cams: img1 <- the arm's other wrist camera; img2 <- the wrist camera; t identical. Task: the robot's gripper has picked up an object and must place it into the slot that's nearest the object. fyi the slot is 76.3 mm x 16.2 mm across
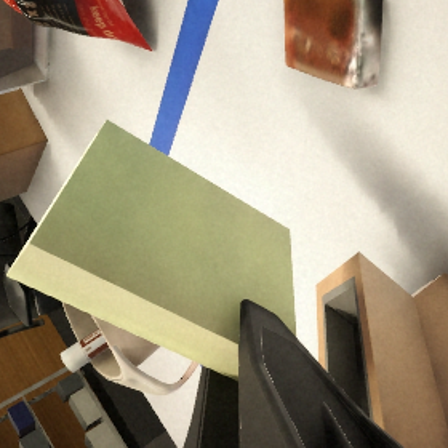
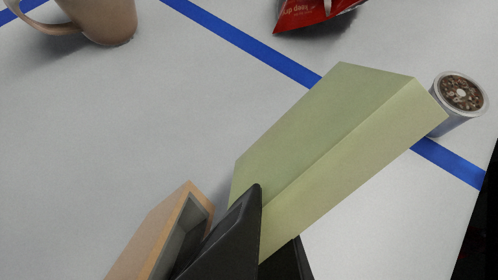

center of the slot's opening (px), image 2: (183, 246)
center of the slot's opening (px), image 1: (344, 363)
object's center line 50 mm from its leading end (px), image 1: (154, 223)
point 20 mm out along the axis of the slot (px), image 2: (215, 222)
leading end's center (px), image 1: (280, 300)

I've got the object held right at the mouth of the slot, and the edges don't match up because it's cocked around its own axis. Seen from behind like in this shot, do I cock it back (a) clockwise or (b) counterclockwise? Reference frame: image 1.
a
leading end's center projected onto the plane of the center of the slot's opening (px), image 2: (188, 242)

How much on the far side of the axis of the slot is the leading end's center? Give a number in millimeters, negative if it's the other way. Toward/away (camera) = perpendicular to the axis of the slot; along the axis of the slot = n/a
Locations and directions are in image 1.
3.3

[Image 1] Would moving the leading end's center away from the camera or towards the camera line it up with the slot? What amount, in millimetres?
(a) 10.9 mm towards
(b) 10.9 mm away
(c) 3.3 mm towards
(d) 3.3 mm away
c
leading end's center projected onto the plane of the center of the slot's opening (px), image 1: (347, 350)

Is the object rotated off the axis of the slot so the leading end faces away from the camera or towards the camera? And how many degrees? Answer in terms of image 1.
towards, 0.2 degrees
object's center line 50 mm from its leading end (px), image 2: (325, 131)
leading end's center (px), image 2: (240, 202)
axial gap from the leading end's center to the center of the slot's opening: 33.3 mm
